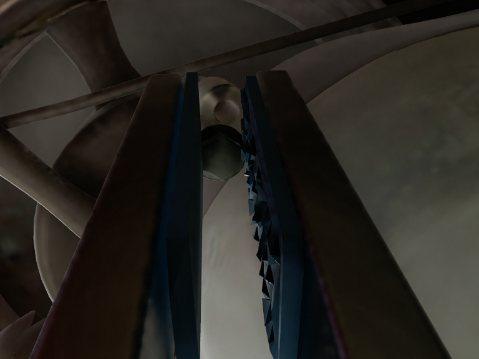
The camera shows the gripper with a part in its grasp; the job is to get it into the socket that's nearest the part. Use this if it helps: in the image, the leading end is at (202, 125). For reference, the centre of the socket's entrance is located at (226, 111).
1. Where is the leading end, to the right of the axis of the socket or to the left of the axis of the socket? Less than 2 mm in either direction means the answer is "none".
Left

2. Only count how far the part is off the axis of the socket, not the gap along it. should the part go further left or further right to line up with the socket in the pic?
further right

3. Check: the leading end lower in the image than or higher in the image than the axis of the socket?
Lower

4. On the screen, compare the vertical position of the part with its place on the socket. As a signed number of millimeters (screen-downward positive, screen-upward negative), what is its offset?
+3.5 mm

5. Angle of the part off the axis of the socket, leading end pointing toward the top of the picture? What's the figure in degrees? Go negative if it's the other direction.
0

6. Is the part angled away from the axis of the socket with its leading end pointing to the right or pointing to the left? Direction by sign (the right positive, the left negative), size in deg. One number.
0

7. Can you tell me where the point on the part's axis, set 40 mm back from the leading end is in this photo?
(222, 159)

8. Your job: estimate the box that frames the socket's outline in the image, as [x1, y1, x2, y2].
[214, 100, 237, 123]

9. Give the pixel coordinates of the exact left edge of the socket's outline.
(214, 112)

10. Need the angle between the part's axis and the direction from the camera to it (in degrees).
11°

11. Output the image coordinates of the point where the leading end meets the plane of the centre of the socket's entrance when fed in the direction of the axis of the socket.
(202, 125)

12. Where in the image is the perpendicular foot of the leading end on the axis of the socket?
(226, 111)
